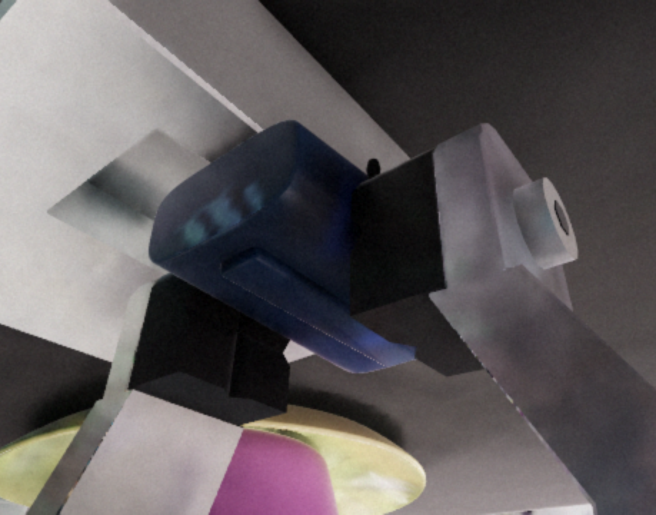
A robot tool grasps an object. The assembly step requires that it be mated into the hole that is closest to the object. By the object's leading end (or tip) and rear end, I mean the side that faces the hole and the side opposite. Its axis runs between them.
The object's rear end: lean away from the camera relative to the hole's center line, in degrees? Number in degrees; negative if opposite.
1

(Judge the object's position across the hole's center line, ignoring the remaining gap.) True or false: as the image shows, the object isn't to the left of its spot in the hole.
True

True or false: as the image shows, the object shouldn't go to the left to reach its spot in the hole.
False

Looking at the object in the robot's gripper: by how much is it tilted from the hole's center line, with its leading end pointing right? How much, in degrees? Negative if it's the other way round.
0

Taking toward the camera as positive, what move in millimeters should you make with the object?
-9.4 mm

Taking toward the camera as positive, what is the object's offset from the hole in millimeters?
9.4 mm

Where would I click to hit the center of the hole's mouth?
(218, 244)

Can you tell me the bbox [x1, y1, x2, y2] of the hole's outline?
[41, 121, 370, 318]

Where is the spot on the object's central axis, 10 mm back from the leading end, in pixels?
(332, 293)

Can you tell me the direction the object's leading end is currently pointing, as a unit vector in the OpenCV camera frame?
[0.00, -0.85, 0.53]

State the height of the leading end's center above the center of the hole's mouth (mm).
2.5

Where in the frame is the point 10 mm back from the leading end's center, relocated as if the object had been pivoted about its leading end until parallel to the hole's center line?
(333, 292)

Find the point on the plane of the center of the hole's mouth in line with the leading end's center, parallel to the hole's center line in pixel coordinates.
(332, 212)
